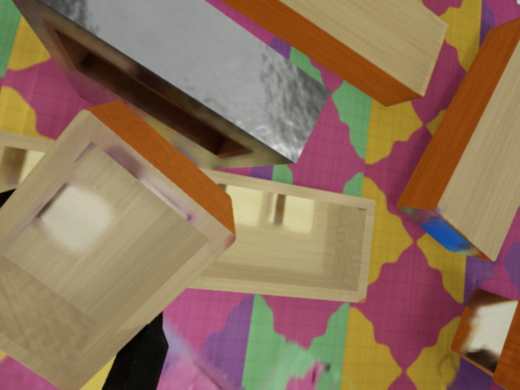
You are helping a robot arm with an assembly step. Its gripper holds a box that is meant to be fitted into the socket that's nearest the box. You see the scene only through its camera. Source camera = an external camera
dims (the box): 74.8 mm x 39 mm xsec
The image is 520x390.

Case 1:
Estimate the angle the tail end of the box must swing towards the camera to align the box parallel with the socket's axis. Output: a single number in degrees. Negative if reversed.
24
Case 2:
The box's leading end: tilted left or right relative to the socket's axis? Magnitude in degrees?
10° right
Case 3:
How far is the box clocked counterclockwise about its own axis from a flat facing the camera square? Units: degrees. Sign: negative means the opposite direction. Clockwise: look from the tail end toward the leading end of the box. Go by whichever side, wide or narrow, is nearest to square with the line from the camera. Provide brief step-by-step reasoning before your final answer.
Across its leading end, its midline runs from (104, 102) to (235, 215)
Square to the camera, that would run from (107, 101) to (235, 218)
So it's rolled about 5° clockwise
Answer: -5
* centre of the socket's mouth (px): (152, 105)
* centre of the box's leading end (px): (172, 161)
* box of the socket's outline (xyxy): [53, 27, 245, 155]
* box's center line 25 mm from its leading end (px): (136, 200)
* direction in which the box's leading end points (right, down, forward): [0.68, -0.71, -0.18]
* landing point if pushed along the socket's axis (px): (191, 129)
